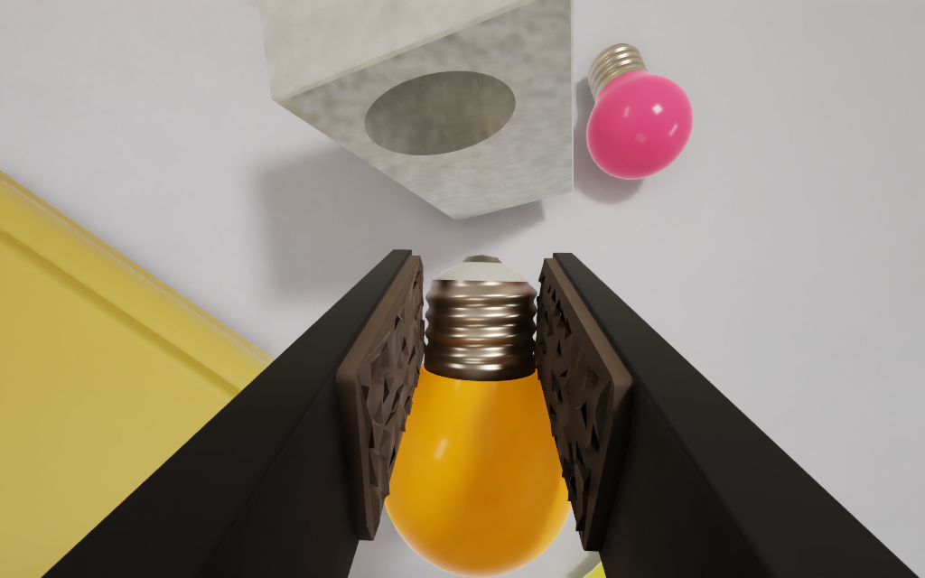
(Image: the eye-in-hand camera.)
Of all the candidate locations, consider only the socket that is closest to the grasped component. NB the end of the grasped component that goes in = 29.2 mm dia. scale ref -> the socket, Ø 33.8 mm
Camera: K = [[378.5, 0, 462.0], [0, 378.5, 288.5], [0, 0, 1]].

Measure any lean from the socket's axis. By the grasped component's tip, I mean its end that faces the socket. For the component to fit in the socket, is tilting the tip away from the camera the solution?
Yes
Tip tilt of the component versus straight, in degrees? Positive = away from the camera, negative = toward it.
-5°
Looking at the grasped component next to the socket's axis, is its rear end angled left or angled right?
left
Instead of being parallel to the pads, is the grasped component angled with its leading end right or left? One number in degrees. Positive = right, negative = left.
0
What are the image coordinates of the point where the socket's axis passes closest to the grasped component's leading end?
(465, 256)
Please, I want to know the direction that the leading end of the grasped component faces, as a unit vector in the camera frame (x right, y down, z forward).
[0.02, -1.00, -0.02]
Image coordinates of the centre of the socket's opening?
(441, 121)
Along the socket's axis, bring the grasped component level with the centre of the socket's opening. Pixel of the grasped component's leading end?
(458, 121)
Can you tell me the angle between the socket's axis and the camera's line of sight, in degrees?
62°
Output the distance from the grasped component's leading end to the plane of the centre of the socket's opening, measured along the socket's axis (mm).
31.3 mm
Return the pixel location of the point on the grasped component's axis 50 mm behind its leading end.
(476, 475)
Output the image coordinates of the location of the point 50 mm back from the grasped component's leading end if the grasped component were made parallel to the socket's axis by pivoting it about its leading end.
(523, 483)
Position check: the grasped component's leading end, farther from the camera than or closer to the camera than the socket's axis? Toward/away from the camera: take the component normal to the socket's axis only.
farther
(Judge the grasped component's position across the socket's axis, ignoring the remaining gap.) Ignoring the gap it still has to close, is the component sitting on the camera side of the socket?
No
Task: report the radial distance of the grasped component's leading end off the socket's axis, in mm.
4.1 mm
